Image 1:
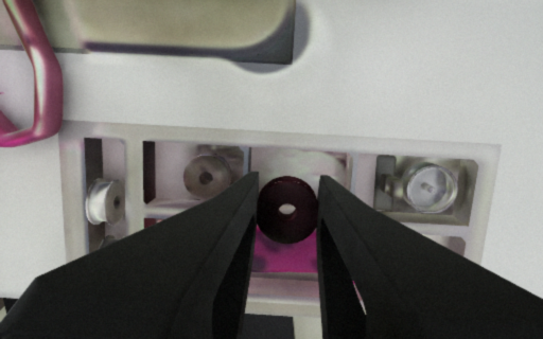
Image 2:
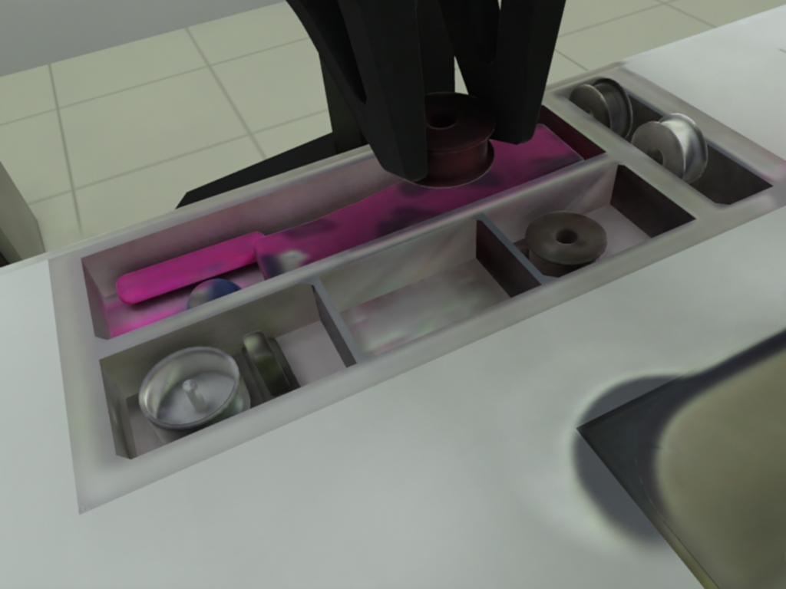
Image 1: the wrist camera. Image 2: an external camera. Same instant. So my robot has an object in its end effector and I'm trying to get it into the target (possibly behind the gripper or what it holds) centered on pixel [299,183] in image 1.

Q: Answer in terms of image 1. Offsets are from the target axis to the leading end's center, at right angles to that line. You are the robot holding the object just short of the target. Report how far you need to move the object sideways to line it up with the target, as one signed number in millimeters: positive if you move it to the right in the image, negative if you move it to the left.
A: +5.6 mm
